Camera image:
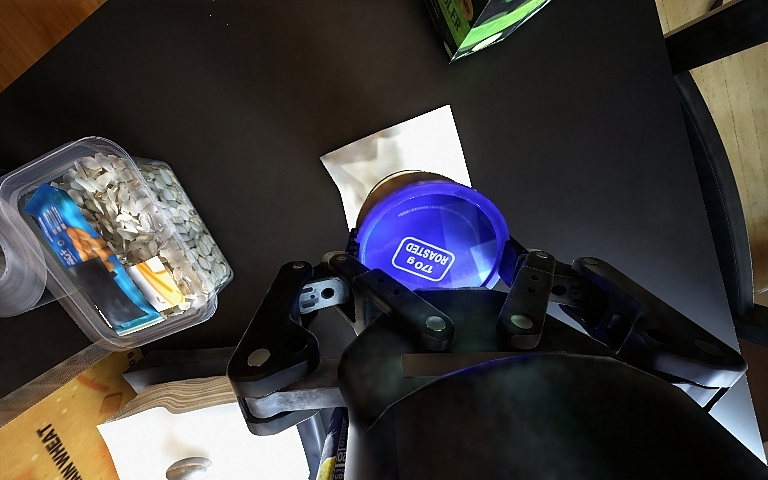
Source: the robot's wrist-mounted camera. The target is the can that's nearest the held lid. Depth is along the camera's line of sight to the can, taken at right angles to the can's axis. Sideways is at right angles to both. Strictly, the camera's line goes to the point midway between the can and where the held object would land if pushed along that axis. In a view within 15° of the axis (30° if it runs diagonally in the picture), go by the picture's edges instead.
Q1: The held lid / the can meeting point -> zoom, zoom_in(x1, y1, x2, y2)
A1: zoom_in(270, 110, 540, 380)
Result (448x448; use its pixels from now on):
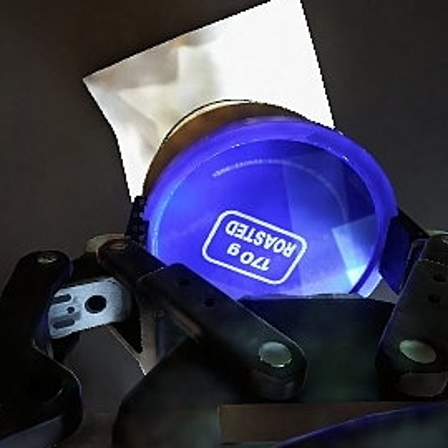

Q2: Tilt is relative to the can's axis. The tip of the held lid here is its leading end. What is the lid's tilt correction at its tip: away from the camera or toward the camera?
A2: The tip needs 11° away from the camera.

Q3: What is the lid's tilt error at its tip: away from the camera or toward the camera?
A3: The tip is off by 11° toward the camera.

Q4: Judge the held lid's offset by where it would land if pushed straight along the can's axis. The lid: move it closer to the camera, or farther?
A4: Closer

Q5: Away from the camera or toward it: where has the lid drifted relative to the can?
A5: Away from it

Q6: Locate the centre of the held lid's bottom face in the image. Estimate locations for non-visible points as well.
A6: (264, 237)

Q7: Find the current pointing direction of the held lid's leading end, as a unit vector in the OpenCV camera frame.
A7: [-0.02, -0.45, 0.89]

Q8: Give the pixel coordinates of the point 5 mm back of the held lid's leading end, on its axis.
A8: (266, 245)

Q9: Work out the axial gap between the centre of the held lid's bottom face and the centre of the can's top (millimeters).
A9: 17.2 mm

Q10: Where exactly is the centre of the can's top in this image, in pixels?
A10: (246, 211)

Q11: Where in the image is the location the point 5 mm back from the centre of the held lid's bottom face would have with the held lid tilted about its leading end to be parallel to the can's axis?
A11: (266, 242)

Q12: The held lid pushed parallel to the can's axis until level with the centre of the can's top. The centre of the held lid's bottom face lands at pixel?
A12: (257, 223)
